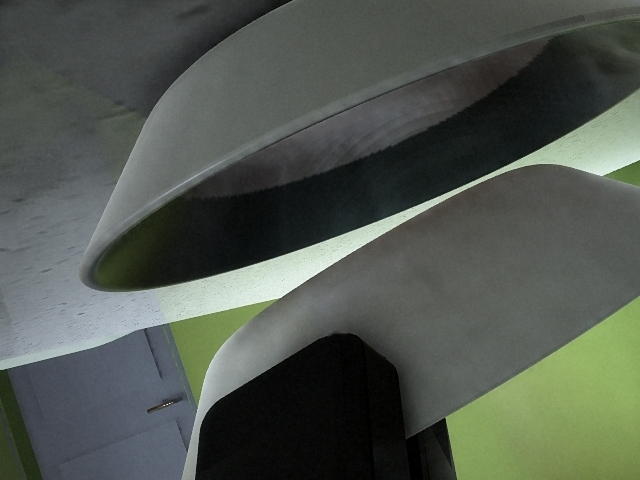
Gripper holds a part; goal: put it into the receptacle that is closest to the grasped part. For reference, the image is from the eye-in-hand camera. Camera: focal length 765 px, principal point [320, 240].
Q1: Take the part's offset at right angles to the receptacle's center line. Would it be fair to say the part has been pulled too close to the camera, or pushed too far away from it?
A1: pushed
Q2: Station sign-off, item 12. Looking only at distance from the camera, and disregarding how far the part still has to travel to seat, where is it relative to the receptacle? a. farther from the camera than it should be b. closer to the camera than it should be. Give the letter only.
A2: a
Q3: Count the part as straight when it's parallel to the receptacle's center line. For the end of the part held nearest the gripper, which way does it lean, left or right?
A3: right
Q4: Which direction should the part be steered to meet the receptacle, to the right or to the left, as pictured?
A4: It should be steered to the right.
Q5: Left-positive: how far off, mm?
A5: 6 mm
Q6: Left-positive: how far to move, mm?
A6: -6 mm
